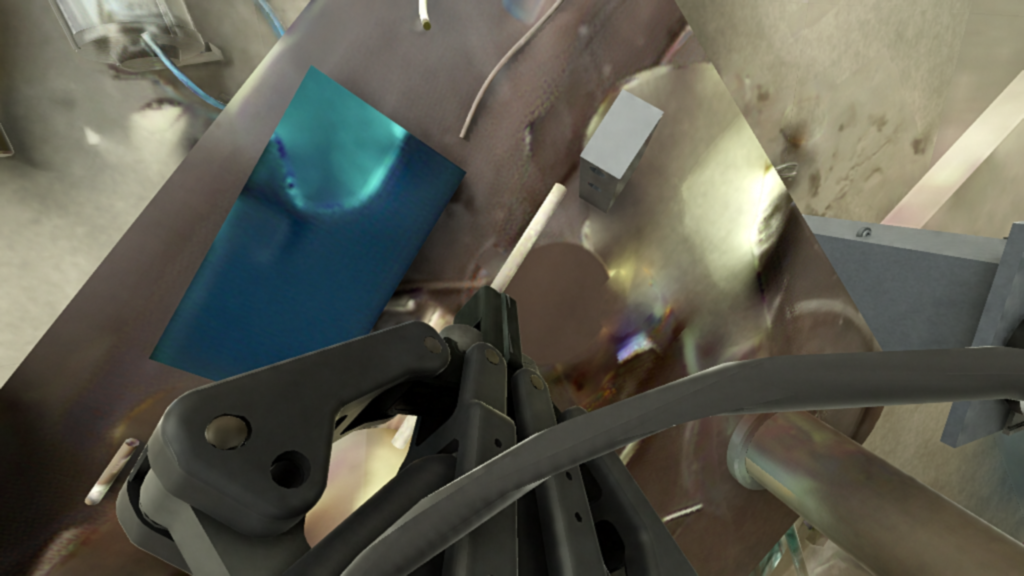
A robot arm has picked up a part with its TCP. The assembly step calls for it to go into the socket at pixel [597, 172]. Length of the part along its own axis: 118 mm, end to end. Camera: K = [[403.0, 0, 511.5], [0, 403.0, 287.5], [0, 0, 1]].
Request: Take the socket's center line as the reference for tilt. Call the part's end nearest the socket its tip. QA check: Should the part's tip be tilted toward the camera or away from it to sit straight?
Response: The tip should be tilted 8.7° toward the camera.
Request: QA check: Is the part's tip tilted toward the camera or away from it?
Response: The tip is tilted 8.7° away from the camera.
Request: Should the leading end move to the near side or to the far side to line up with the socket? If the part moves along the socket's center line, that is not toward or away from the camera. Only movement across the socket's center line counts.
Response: Far side
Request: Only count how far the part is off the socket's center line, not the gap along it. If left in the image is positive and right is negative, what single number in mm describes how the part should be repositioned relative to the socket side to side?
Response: -8.9 mm
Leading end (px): (561, 187)
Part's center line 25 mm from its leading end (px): (528, 239)
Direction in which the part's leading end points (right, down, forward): [0.53, -0.84, 0.07]
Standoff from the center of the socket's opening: 14.0 mm
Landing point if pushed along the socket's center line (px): (580, 156)
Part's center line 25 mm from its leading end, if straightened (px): (527, 240)
